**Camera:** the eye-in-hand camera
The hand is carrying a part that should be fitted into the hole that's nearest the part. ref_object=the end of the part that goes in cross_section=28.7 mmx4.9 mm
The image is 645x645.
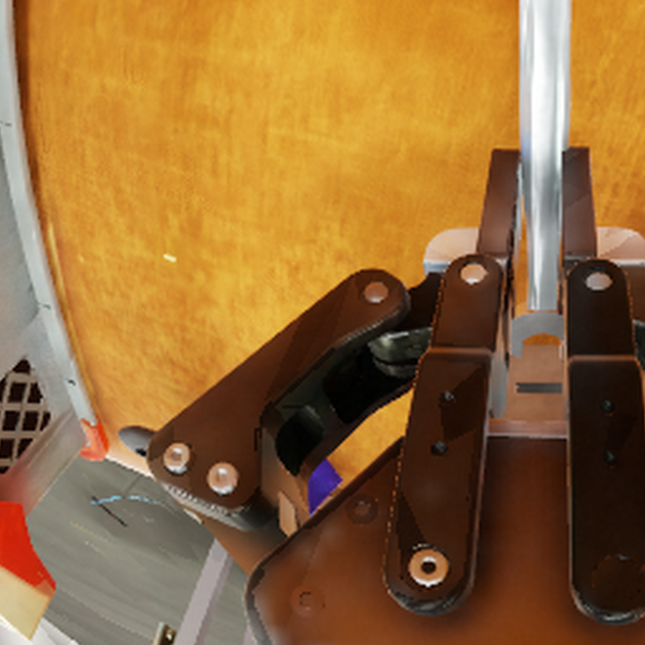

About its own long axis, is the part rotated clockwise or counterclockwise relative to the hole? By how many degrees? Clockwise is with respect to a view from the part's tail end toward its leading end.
Counterclockwise, 3.2°
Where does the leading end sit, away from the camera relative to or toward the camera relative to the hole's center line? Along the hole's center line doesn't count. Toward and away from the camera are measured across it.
Toward
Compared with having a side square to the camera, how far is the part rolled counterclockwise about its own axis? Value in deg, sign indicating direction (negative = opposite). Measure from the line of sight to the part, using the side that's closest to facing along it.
1.8
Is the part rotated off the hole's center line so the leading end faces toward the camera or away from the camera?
Away
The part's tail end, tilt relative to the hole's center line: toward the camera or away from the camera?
Toward
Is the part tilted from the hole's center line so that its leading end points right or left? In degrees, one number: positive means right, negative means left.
-1.3
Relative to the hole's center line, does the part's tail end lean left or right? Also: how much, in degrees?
Right, 1.3°
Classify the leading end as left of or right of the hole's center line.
Left
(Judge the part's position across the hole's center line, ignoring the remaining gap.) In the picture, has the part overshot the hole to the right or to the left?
It has overshot to the left.
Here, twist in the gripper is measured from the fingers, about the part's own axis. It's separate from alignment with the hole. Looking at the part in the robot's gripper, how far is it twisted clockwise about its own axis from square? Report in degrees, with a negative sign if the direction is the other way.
-2.6
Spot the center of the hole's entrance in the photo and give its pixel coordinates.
[554, 388]
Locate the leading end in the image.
[543, 355]
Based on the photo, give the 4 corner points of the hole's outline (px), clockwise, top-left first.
[515, 381], [592, 382], [593, 393], [514, 393]
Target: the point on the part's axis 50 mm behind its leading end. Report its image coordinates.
[544, 254]
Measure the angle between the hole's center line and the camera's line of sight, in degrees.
39.6°
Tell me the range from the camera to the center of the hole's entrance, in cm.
24.1 cm
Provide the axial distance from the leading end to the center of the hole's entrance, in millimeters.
29 mm
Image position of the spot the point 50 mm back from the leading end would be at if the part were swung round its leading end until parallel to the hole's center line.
[540, 237]
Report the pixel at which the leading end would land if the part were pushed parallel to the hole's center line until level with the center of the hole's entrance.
[544, 407]
